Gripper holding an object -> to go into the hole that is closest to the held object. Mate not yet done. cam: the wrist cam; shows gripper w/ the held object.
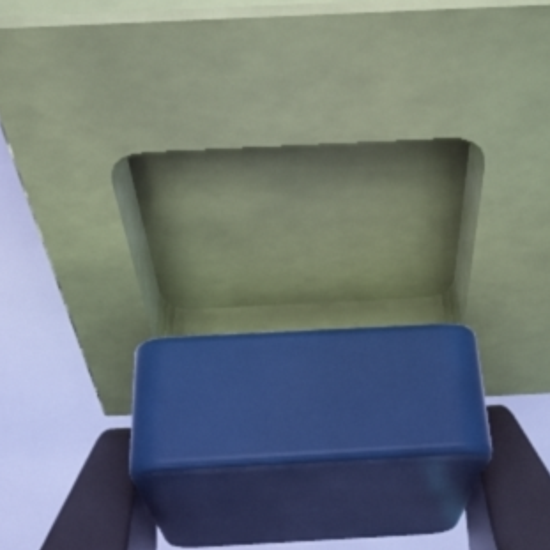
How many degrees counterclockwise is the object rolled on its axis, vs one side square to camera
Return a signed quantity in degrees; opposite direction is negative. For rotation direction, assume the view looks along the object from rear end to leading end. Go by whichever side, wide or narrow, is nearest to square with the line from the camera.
-0.6

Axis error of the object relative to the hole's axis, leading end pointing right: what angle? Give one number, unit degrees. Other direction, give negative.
-0.7

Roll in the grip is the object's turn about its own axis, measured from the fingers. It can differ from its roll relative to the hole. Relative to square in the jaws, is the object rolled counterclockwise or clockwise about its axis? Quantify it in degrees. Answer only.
1.3° clockwise

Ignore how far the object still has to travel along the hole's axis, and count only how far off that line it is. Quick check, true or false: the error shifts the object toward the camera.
False

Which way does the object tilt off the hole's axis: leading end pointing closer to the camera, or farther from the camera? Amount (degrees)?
11.1° closer

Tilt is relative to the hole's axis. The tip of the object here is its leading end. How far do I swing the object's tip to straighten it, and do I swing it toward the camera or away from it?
11.1°, away from the camera

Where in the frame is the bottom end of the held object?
(307, 388)

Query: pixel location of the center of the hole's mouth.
(304, 263)

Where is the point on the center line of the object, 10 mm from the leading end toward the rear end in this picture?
(311, 486)

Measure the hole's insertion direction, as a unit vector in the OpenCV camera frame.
[-0.05, -0.72, 0.69]

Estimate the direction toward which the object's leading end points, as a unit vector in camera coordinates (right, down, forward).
[-0.06, -0.84, 0.54]

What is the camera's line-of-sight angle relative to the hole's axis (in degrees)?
52.2

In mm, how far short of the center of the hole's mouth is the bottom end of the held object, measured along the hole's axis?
7.0 mm

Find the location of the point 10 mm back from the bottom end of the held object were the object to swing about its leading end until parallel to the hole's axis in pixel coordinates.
(310, 478)
